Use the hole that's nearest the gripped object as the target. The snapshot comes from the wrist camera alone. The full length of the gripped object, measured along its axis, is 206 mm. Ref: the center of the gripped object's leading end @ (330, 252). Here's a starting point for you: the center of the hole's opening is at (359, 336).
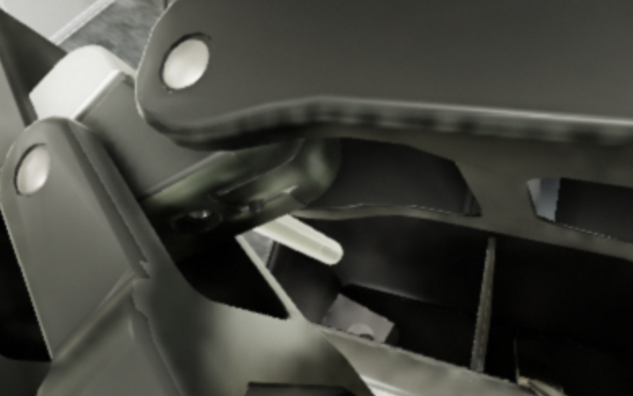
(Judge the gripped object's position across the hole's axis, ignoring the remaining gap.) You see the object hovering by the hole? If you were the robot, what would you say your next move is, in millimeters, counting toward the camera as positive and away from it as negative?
+7 mm
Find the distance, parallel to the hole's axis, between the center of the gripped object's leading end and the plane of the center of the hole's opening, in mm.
Hard to tell at this size: roughly 87 to 120 mm. A closer look would settle it.
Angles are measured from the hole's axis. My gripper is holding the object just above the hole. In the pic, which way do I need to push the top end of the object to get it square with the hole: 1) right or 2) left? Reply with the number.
1
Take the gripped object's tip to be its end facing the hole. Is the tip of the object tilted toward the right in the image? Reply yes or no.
yes
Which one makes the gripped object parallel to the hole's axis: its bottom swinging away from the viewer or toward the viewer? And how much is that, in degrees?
8 deg toward
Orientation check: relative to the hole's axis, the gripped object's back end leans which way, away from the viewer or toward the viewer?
toward
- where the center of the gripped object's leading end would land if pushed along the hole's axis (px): (364, 318)
